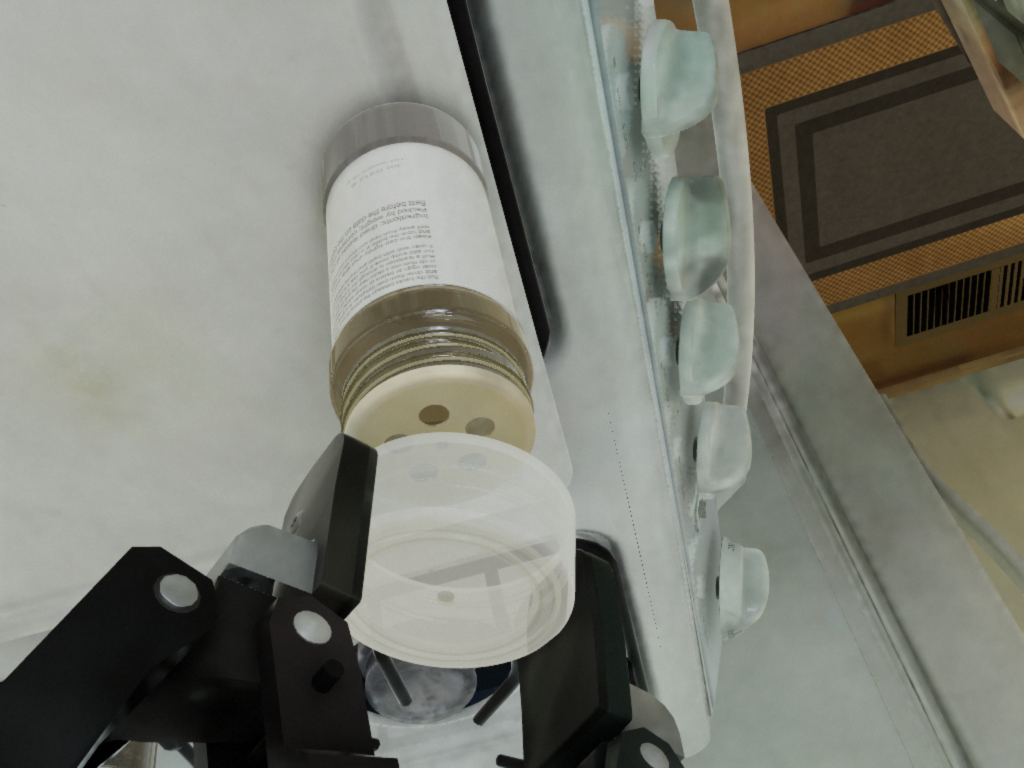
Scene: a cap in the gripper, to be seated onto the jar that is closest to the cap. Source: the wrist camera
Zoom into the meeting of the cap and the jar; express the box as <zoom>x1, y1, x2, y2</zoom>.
<zoom>160, 170, 660, 670</zoom>
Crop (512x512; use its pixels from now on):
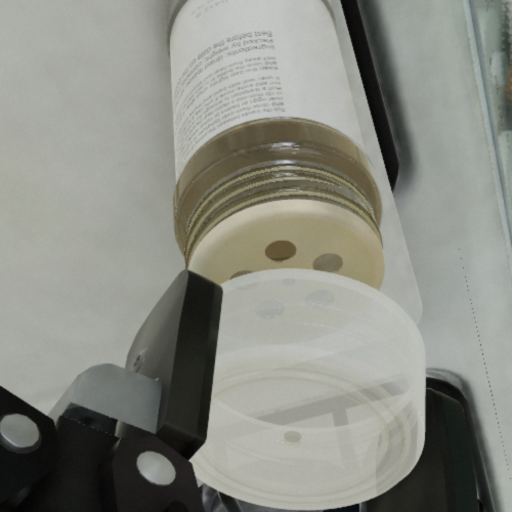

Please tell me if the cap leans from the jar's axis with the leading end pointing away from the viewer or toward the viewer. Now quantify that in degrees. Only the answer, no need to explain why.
Away, 1°

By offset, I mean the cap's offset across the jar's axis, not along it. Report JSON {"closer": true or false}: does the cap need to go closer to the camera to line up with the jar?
{"closer": false}

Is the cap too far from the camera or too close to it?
Too close to the camera, by 7.7 mm.

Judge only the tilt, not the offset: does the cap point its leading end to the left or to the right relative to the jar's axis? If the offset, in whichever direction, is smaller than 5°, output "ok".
Right

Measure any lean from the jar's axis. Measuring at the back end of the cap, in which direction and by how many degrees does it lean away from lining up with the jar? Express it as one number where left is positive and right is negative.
+11°
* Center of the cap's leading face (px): (301, 355)
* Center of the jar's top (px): (288, 282)
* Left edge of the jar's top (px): (189, 297)
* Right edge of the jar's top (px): (386, 267)
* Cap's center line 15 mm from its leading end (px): (294, 424)
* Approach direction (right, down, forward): [-0.15, -0.67, 0.73]
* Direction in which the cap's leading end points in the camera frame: [0.05, -0.67, 0.74]
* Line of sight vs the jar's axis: 46°
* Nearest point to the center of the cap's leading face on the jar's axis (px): (303, 383)
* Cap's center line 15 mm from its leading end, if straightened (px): (311, 424)
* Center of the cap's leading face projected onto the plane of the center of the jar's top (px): (287, 254)
